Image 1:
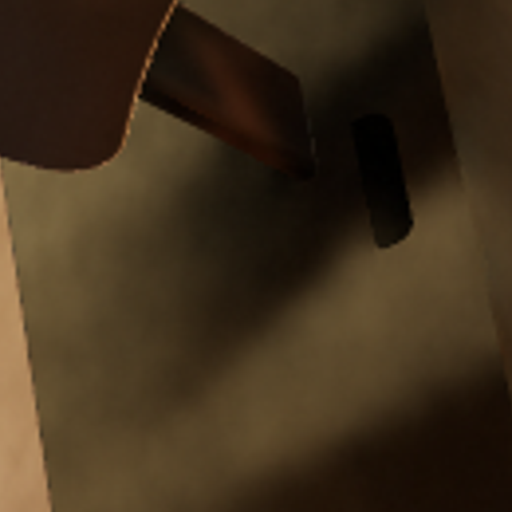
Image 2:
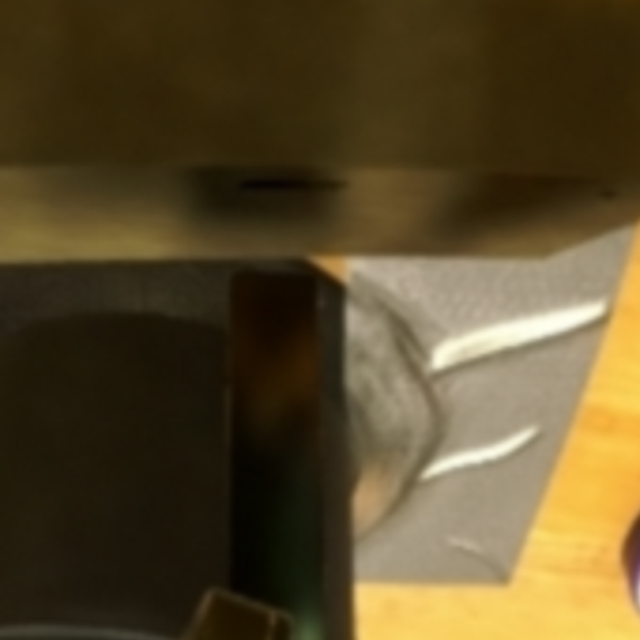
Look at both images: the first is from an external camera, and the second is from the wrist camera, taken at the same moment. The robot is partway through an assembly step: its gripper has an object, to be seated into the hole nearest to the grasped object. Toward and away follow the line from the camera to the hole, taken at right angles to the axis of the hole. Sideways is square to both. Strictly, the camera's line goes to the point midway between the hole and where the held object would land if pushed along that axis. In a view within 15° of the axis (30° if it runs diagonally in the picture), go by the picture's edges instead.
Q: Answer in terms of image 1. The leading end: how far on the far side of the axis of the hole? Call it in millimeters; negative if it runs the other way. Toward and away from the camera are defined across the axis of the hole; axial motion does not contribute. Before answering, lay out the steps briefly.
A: Image 1: leading end at (305, 128), hole at (382, 178)
Image 2: leading end at (273, 271), hole at (294, 185)
Let g be the gap along the axis, d the offset away from image 1's camera, and s the offset downward in image 1
s ≈ -1.2 mm
In image 1 it looks 6.2 mm out along the axis: 0.59 g + 0.81 d + 0.01 s = 6.2
In image 2 it looks 7.6 mm out along the axis: 0.97 g + 0.14 d + 0.2 s = 7.6
Solving: g = 7.8 mm, d = 2.0 mm
Answer: 2.0
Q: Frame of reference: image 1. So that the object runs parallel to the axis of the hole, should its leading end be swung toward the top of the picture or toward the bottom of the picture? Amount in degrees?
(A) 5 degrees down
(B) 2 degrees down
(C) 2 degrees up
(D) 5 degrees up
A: D
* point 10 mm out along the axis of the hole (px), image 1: (300, 146)
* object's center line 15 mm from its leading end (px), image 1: (177, 57)
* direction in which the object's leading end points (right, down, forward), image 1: [0.60, 0.17, 0.78]
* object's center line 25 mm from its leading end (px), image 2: (282, 552)
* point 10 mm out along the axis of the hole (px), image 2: (300, 293)
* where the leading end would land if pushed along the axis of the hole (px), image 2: (269, 186)
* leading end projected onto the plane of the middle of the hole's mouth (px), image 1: (368, 154)
